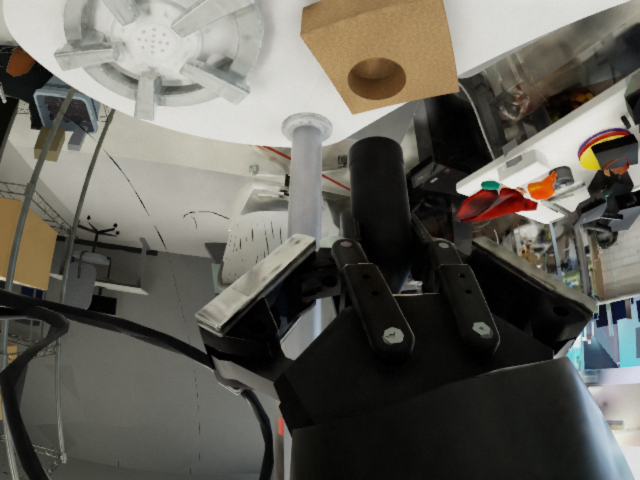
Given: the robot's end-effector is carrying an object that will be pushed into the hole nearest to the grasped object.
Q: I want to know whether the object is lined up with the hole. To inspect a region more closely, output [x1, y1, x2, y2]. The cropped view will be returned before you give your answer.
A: [200, 0, 490, 290]
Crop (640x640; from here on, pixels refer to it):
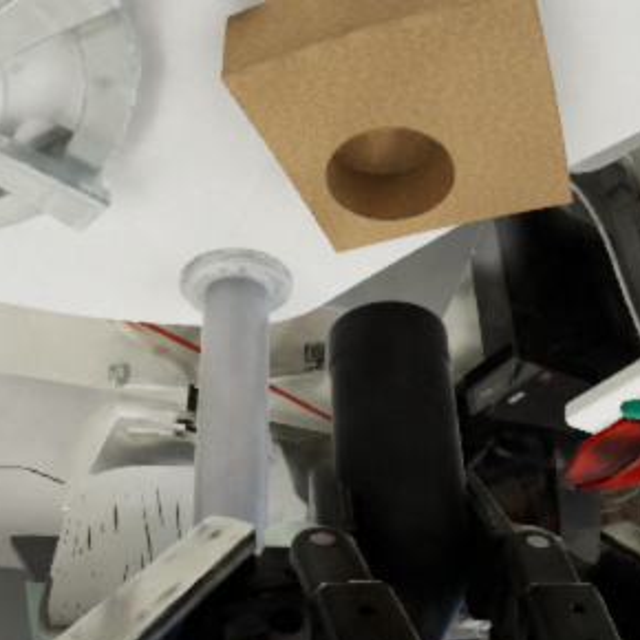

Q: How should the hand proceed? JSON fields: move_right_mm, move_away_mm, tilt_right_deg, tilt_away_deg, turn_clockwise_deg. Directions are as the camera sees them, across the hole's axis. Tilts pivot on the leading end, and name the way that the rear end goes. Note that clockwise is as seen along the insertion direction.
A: {"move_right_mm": 5.9, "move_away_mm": -23.5, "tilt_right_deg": 0, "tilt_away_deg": 0, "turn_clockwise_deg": 0}

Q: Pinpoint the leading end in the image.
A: (386, 332)

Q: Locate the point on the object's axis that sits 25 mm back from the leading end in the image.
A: (394, 416)

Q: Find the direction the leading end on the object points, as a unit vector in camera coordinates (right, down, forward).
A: [0.00, -0.96, 0.29]

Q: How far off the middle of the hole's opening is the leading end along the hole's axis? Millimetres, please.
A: 34.5 mm

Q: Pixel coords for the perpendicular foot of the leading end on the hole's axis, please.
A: (404, 277)

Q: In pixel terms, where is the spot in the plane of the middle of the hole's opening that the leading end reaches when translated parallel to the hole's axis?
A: (376, 235)

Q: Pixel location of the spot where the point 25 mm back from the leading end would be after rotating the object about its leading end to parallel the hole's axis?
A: (393, 416)

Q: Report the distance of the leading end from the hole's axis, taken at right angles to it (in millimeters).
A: 24.2
